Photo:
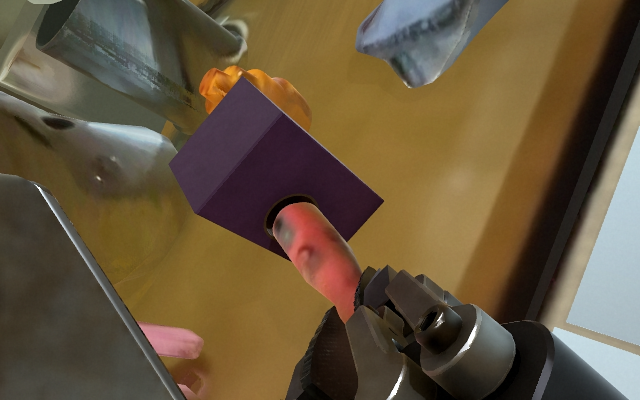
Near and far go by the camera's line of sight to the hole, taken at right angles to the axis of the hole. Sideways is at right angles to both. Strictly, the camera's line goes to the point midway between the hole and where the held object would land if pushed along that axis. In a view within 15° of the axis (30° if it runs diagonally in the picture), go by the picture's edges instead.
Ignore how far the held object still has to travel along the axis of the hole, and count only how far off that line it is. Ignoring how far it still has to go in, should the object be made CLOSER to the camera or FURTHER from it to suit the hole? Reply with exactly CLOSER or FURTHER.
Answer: FURTHER
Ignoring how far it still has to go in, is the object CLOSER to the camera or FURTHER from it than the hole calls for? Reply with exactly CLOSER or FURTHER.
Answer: CLOSER
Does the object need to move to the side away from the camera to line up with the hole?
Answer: Yes
